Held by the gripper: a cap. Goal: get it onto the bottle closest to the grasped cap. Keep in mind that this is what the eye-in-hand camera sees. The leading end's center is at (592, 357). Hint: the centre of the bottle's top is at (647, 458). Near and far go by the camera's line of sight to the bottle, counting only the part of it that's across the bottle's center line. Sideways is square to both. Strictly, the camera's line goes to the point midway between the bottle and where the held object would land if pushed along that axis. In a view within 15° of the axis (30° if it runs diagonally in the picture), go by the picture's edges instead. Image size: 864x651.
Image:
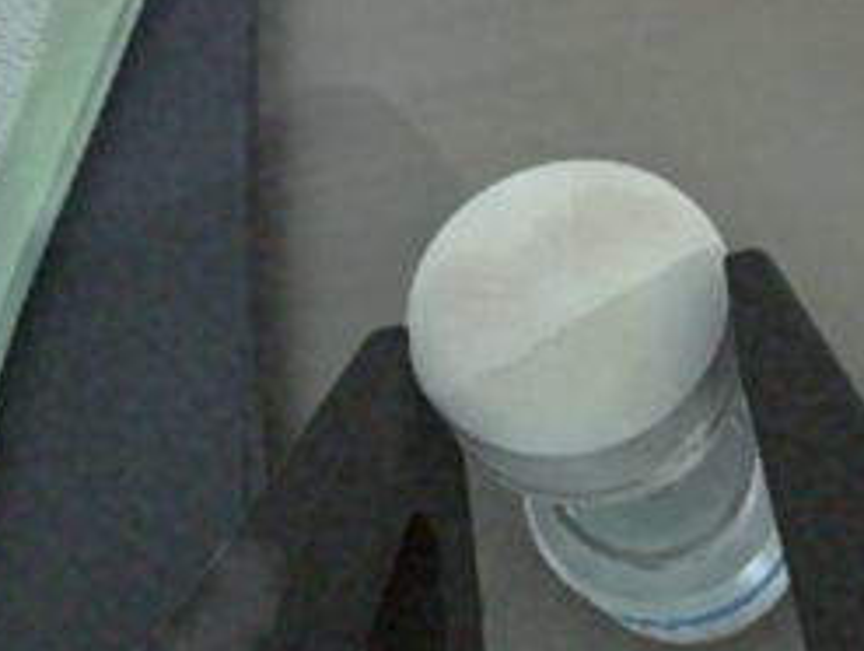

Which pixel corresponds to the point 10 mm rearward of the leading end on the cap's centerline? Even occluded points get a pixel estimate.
(568, 309)

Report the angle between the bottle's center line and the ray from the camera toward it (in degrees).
17 degrees

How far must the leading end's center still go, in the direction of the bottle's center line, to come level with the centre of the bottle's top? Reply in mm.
14.4 mm

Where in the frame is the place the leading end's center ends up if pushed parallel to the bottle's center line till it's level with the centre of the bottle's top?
(620, 405)

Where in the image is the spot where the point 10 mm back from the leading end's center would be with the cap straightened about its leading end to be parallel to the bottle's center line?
(569, 316)

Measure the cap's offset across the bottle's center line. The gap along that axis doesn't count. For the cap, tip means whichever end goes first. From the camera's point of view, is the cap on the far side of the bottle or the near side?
The far side

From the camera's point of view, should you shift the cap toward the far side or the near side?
The near side

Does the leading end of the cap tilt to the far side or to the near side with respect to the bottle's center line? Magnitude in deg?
Near side, 4 degrees

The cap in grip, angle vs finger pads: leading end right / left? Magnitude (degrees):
Left, 2 degrees
